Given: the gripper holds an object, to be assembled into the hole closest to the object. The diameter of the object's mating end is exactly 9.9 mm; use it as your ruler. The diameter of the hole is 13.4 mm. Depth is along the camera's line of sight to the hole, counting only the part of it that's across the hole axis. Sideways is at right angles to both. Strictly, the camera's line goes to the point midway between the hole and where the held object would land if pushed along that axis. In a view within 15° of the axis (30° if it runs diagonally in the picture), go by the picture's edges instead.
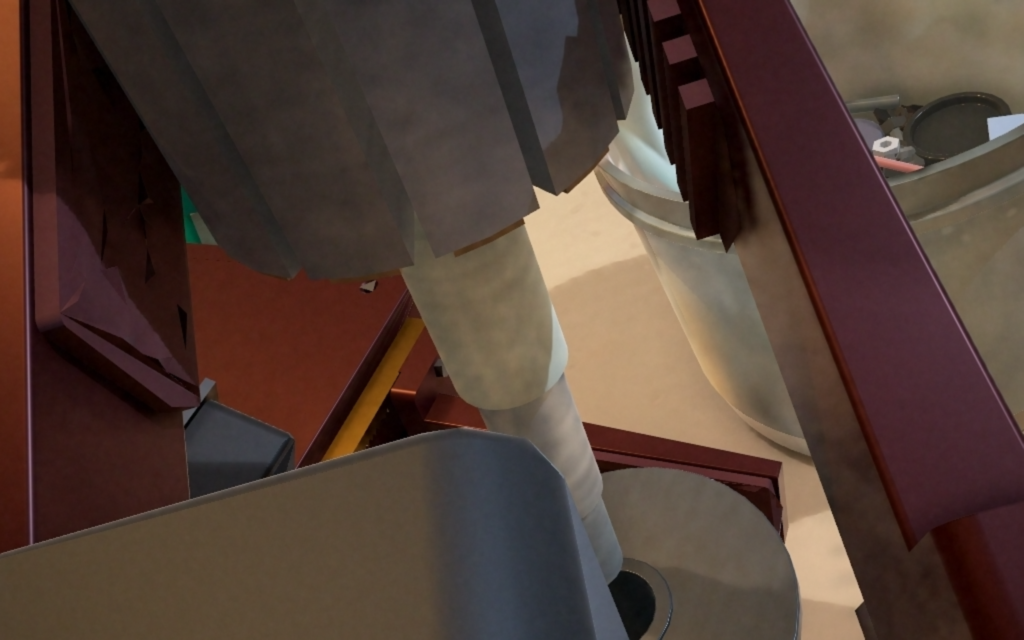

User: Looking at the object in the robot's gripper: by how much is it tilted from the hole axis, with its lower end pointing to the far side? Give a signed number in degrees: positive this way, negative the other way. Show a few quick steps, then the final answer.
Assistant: If it were straight, the object would be seen about 39° from end-on
It's seen about 36° from end-on
Its rear end leans 39 - 36 = 3° to the near side, so its lower end points to the far side
Final answer: 3
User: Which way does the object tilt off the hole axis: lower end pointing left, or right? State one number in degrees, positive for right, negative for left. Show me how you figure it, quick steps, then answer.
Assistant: Lower end at (592, 565)
50 mm back along its center line: (498, 336)
If it were straight, that would be at (460, 338)
The difference has a component of 33.6 px right
At about 8.11 px/mm, that's 33.6 / 8.11 = 4.1 mm
Its rear end leans asin(4.1 / 50) = 5° that way, so its lower end points left
Final answer: -5
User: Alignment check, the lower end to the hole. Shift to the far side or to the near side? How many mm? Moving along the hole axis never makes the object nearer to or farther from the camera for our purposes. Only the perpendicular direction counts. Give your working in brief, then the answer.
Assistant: Lower end at (592, 565), hole at (610, 610)
Gap along the axis ≈ 2.5 mm
Pushed straight in, it lands at (597, 575)
Its miss has a component of 36.9 px to the far side
Scale that way ≈ 5.37 px/mm
Offset = 36.9 / 5.37 = 6.9 mm
Final answer: Near side, 6.9 mm
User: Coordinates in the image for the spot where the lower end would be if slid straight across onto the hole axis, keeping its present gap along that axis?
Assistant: (605, 601)
